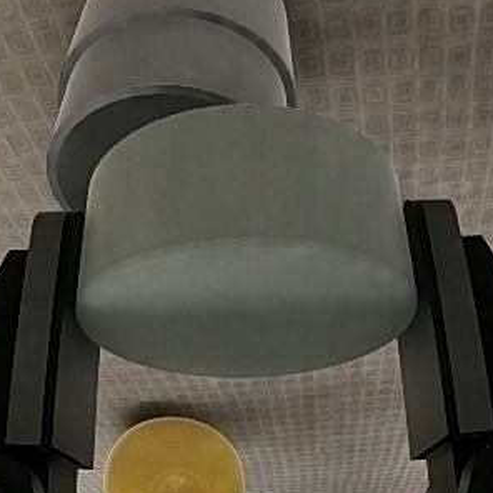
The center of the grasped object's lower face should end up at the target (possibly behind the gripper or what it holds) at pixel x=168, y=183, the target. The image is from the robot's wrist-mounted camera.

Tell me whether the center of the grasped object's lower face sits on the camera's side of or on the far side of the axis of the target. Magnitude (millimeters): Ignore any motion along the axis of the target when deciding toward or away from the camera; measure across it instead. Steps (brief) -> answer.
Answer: Leading end at (243, 206), target at (168, 183)
Gap along the axis ≈ 8.6 mm
Pushed straight on, it lands at (243, 169)
Its miss has a component of 16.8 px towards the camera
Scale that way ≈ 3.9 px/mm
Offset = 16.8 / 3.9 = 4.3 mm
Final answer: 4.3 mm to the camera's side

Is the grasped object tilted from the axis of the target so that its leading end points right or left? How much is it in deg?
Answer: 1° left

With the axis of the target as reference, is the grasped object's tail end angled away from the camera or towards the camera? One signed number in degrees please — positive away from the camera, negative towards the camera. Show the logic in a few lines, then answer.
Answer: If it were straight, the grasped object would be seen about 48° from end-on
It's seen about 57° from end-on
Its tail end leans 57 - 48 = 9° away from the camera, so its leading end points towards the camera
Final answer: +9

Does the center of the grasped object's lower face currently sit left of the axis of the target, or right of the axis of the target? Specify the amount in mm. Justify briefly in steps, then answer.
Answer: Leading end at (243, 206), target at (168, 183)
Gap along the axis ≈ 8.6 mm
Pushed straight on, it lands at (243, 169)
Its miss has a component of 74.4 px right
Scale that way ≈ 5.61 px/mm
Offset = 74.4 / 5.61 = 13.3 mm
Final answer: 13.3 mm right

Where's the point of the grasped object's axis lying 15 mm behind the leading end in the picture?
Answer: (245, 287)

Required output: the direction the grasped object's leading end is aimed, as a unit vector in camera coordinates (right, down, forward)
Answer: [-0.02, -0.88, 0.48]

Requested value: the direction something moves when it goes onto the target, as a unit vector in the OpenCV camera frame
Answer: [-0.01, -0.79, 0.61]

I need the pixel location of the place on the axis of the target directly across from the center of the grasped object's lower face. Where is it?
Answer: (165, 219)
